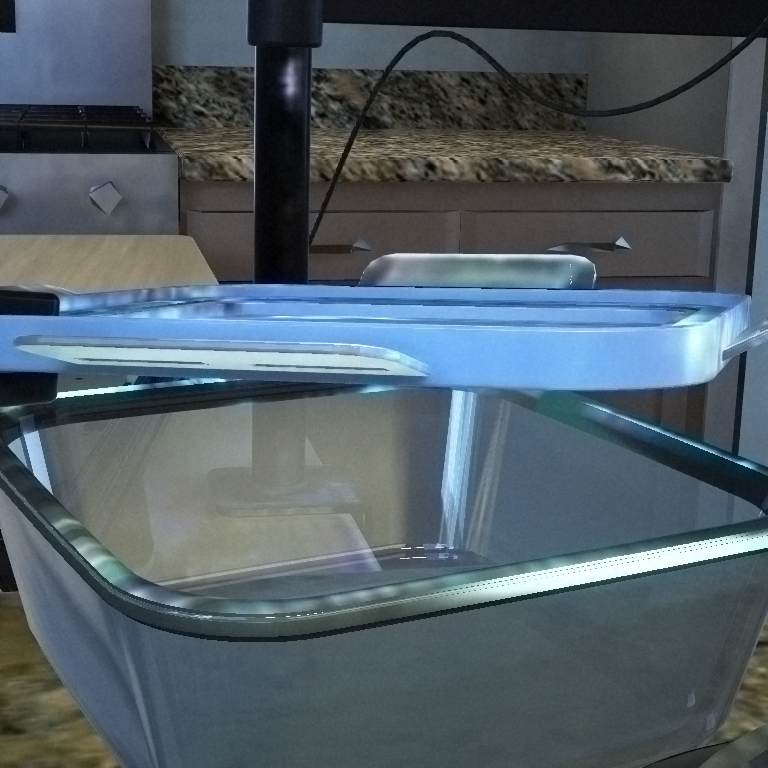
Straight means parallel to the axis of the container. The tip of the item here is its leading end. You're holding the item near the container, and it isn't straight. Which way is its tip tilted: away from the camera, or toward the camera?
toward
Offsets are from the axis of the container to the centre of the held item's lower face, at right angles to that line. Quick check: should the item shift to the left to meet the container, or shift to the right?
It should shift to the left.
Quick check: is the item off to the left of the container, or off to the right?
It's off to the right.
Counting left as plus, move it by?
2.7 mm
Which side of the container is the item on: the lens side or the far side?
the far side
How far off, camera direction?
24.3 mm too far from the camera.
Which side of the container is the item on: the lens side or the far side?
the far side
